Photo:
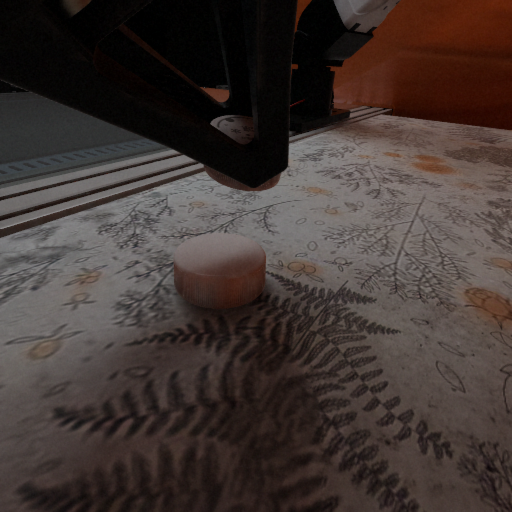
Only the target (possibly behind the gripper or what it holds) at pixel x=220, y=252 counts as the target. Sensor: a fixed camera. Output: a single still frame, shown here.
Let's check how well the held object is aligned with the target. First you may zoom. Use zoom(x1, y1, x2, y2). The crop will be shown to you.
zoom(120, 50, 370, 300)
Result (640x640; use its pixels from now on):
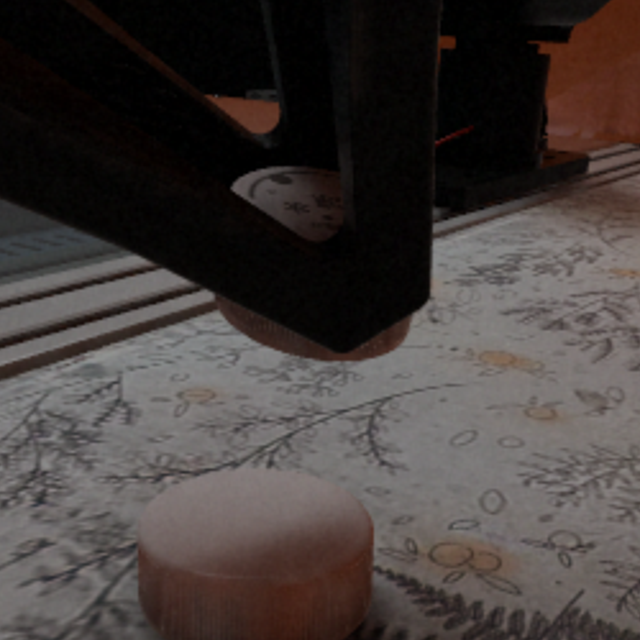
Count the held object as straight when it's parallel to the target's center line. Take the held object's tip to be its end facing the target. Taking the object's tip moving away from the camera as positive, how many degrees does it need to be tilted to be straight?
-13°
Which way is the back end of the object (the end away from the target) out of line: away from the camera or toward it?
Toward it
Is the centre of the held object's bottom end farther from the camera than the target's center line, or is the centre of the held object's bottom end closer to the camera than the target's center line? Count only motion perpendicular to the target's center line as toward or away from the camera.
Farther
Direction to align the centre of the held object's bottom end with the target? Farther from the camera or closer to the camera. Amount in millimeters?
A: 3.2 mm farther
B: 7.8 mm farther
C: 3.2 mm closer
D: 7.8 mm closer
C
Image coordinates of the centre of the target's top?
(256, 517)
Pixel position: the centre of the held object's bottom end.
(312, 307)
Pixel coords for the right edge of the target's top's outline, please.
(373, 519)
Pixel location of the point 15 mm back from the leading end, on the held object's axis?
(331, 209)
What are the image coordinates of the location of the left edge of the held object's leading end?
(213, 291)
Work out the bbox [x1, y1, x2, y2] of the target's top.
[137, 465, 373, 582]
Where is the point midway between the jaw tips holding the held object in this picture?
(351, 269)
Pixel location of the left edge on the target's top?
(137, 515)
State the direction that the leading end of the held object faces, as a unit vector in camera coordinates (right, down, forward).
[-0.20, 0.72, 0.66]
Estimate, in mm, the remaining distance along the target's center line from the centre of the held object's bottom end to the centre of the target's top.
33.9 mm
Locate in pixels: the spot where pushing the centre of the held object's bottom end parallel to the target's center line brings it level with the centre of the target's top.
(306, 508)
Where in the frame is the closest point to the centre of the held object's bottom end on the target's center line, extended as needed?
(256, 311)
